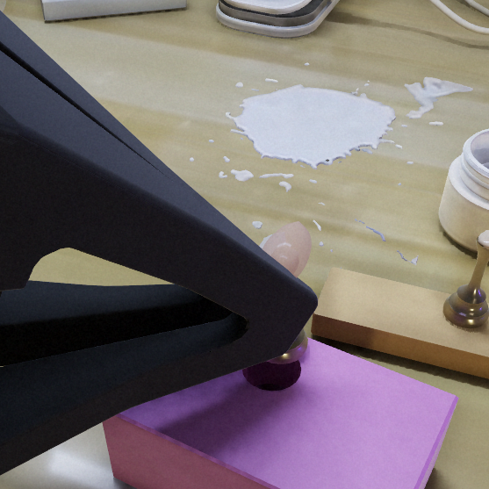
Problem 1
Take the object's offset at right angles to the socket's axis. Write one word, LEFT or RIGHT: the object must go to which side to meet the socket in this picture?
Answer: LEFT

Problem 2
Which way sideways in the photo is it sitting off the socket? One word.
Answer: right

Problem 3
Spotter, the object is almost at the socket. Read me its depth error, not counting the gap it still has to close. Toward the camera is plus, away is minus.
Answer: -6.3 mm
